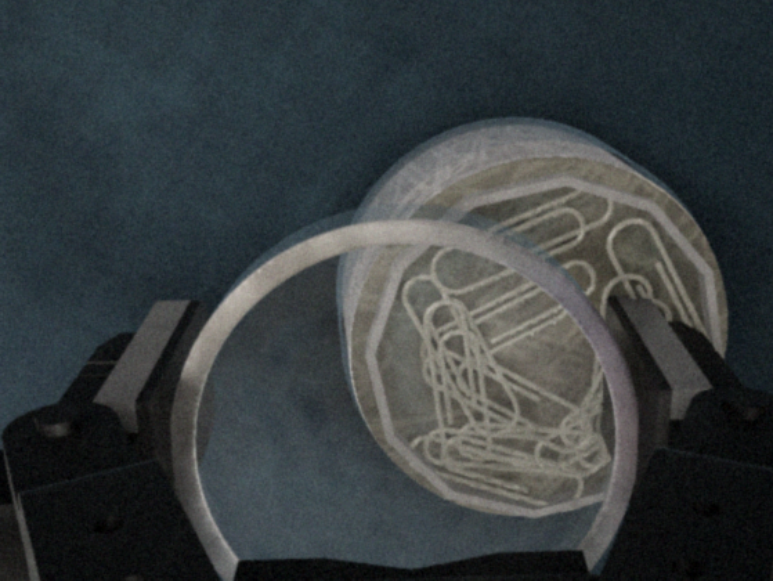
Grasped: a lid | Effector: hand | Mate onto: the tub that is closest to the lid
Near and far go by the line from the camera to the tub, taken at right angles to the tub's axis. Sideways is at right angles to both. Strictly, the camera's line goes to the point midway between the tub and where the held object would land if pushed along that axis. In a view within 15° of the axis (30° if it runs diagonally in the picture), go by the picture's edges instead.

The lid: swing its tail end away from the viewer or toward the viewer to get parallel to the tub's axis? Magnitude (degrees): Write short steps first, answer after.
If it were straight, the lid would be seen about 27° from end-on
It's seen about 22° from end-on
Its tail end leans 27 - 22 = 5° toward the viewer, so its leading end points away from the viewer
So: 5 deg away

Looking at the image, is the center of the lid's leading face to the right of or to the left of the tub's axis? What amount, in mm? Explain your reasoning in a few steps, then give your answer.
Leading end at [406, 415], tub at [549, 356]
Gap along the axis ≈ 6.2 mm
Pushed straight on, it lands at [402, 396]
Its miss has a component of 151.6 px to the left
Scale that way ≈ 6.74 px/mm
Offset = 151.6 / 6.74 = 22.5 mm
So: 22.5 mm left

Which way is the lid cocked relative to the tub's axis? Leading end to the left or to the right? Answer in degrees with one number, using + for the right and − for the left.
3

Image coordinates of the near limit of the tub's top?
[487, 191]

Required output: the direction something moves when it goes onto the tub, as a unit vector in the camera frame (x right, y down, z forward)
[-0.13, -0.29, 0.95]

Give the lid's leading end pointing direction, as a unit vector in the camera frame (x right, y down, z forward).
[-0.05, -0.22, 0.97]
